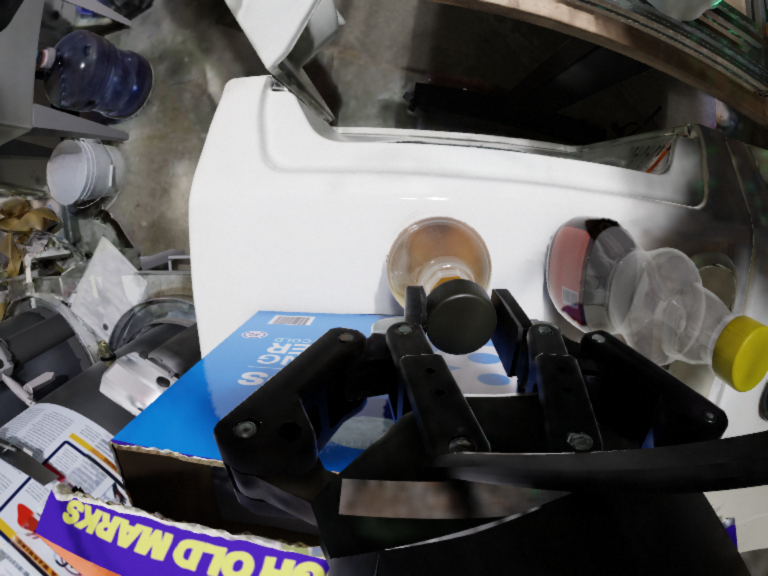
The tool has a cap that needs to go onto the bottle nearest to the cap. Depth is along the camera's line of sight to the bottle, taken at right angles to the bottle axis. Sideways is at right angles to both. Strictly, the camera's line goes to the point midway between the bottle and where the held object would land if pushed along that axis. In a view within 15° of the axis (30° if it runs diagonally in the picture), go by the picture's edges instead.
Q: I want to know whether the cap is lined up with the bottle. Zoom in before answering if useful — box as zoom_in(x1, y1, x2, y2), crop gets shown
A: zoom_in(400, 230, 510, 340)
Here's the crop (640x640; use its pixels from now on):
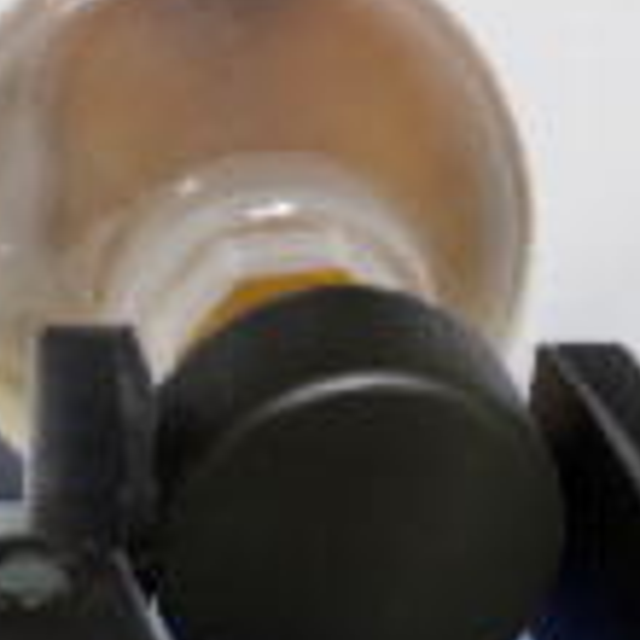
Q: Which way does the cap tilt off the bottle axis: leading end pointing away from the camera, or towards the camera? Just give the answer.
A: Towards
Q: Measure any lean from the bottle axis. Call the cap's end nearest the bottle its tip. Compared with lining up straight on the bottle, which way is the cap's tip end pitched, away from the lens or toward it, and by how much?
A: Toward the lens, 10.8°
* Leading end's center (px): (332, 470)
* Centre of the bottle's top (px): (300, 394)
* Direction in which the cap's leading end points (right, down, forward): [0.01, -0.42, 0.91]
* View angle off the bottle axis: 16.7°
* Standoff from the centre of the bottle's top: 20 mm
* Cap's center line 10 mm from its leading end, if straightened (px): (350, 512)
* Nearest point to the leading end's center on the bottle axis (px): (330, 466)
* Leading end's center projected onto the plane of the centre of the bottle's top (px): (302, 398)
